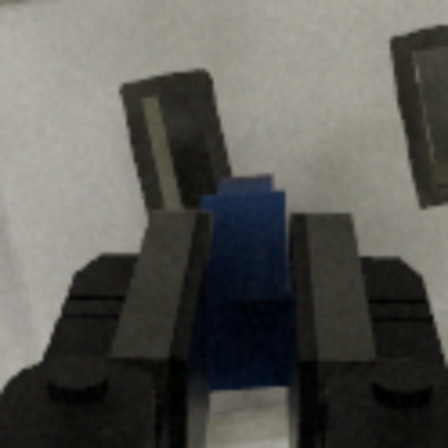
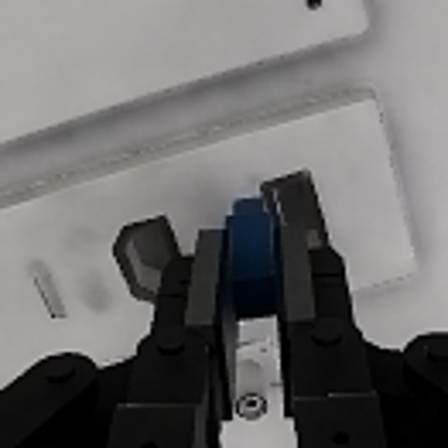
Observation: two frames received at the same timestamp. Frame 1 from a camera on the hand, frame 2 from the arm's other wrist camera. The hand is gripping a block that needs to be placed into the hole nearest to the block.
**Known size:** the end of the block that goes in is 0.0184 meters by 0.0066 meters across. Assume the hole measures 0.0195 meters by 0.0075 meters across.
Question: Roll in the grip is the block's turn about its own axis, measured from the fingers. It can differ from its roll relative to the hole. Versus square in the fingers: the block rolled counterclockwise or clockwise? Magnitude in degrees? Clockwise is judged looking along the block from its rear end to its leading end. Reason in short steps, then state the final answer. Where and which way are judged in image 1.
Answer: Across its leading end, its midline runs from (225, 250) to (279, 245)
Square in the fingers, that would run from (225, 247) to (279, 248)
So it's rolled about 6° counterclockwise
=> 6 degrees counterclockwise
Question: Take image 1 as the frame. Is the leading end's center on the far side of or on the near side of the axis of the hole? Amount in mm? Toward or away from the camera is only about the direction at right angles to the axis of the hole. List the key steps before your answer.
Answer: Image 1: leading end at (252, 248), hole at (182, 164)
Image 2: leading end at (255, 233), hole at (297, 220)
Let g be the gap along the axis, d the offset away from image 1's camera, and s the offset to the right in image 1
s ≈ 11.7 mm
In image 1 it looks 6.0 mm out along the axis: 0.36 g + 0.93 d - 0.08 s = 6.0
In image 2 it looks 0.9 mm out along the axis: 0.48 g - 0.79 d - 0.38 s = 0.9
Solving: g = 14.3 mm, d = 1.9 mm
=> 1.9 mm to the far side
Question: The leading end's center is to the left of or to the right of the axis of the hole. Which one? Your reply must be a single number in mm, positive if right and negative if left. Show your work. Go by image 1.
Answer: Leading end at (252, 248), hole at (182, 164)
Gap along the axis ≈ 14.2 mm
Pushed straight in, it lands at (262, 205)
Its miss has a component of 89.2 px right
Scale that way ≈ 7.64 px/mm
Offset = 89.2 / 7.64 = 11.7 mm
=> 11.7
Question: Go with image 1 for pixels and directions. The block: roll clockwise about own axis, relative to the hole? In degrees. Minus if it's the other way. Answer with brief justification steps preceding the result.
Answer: Across its leading end, its midline runs from (225, 250) to (279, 245)
Matched to the hole, that would run from (225, 253) to (279, 243)
So it's rolled about 6° clockwise
=> 6
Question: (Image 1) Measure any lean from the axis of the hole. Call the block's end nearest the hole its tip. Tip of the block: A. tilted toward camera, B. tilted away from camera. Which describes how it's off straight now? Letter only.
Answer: B
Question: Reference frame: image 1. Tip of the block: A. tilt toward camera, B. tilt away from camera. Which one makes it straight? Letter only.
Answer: A
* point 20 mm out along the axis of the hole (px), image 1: (157, 221)
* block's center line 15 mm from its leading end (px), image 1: (250, 300)
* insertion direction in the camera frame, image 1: [0.06, -0.19, 0.98]
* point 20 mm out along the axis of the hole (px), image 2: (307, 262)
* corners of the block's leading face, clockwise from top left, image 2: (234, 200), (263, 195), (276, 266), (248, 270)
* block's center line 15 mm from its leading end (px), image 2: (255, 269)
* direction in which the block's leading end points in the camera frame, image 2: [-0.06, -0.55, 0.83]
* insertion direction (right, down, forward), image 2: [-0.14, -0.53, 0.83]
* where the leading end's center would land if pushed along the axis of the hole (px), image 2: (251, 204)
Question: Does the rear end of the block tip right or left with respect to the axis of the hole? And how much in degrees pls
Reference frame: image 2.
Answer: 5 degrees left
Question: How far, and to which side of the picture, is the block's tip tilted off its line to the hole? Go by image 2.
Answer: 5° to the right
